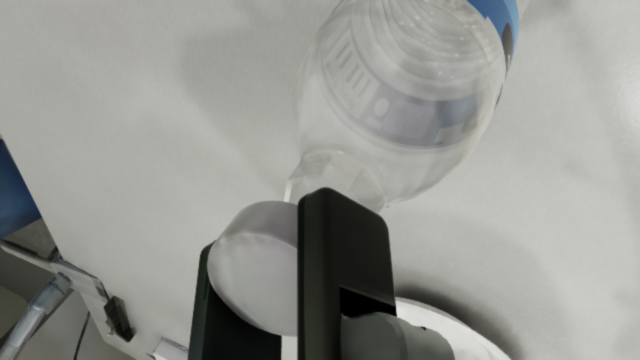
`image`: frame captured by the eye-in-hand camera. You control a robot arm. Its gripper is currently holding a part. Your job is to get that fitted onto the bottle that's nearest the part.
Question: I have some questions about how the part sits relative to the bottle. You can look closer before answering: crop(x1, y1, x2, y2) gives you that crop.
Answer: crop(230, 110, 470, 350)
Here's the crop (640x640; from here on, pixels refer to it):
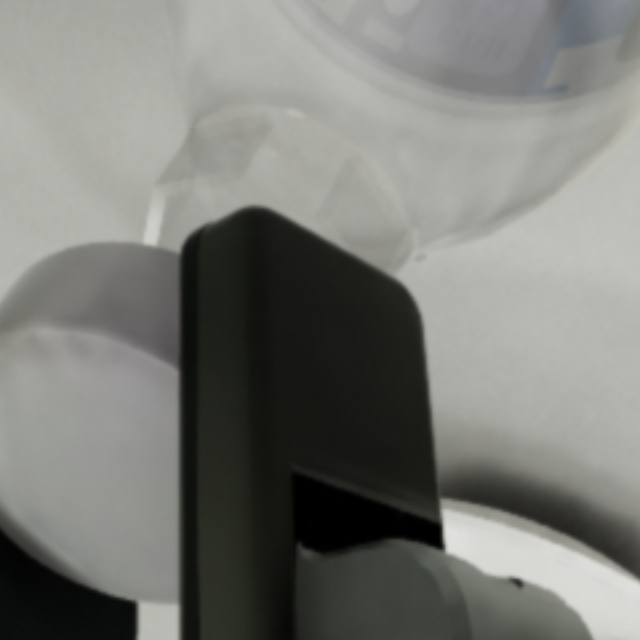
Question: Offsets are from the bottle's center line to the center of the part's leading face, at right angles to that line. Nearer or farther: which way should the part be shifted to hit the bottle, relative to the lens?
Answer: Farther
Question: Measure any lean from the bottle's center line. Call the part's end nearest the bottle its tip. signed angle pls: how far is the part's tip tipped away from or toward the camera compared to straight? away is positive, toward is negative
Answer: +13°
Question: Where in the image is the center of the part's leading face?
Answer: [159, 379]
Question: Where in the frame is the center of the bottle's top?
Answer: [255, 267]
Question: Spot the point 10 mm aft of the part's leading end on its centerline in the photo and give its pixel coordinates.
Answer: [113, 461]
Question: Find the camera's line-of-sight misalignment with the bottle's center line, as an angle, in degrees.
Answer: 54 degrees
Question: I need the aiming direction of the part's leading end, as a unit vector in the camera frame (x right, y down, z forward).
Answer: [0.32, -0.53, 0.79]
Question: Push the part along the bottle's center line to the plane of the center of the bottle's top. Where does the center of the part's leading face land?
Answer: [237, 249]
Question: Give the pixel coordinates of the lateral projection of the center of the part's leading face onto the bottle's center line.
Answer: [179, 398]
